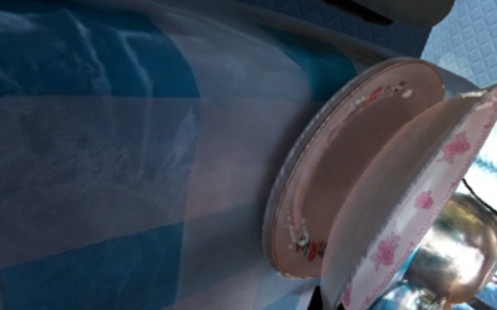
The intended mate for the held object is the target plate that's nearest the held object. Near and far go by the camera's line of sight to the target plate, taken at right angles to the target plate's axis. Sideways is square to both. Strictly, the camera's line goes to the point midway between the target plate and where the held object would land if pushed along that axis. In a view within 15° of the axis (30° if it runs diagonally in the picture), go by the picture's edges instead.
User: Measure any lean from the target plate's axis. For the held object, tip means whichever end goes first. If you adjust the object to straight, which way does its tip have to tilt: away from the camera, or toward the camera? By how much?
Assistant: Away from the camera, 7 degrees
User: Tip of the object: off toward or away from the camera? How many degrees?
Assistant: Toward, 7°
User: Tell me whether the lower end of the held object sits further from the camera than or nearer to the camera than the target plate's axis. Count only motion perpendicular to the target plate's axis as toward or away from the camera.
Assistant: Nearer
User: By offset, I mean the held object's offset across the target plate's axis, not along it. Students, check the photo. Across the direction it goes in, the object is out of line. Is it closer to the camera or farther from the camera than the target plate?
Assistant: Closer
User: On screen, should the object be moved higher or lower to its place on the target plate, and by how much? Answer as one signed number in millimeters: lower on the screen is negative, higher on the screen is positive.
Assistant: -1.8 mm
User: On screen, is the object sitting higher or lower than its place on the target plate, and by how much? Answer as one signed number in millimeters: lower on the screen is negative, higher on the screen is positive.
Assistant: +1.8 mm
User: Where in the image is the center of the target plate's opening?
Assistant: (373, 182)
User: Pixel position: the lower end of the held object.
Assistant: (381, 184)
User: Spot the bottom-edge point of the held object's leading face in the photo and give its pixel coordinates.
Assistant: (338, 246)
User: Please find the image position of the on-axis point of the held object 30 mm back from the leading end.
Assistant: (419, 211)
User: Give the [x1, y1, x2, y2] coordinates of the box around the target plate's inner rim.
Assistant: [279, 74, 437, 275]
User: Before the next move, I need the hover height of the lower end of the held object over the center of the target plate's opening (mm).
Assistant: 10.3 mm
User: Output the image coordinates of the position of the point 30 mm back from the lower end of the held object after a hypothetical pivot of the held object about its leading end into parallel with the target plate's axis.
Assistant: (419, 210)
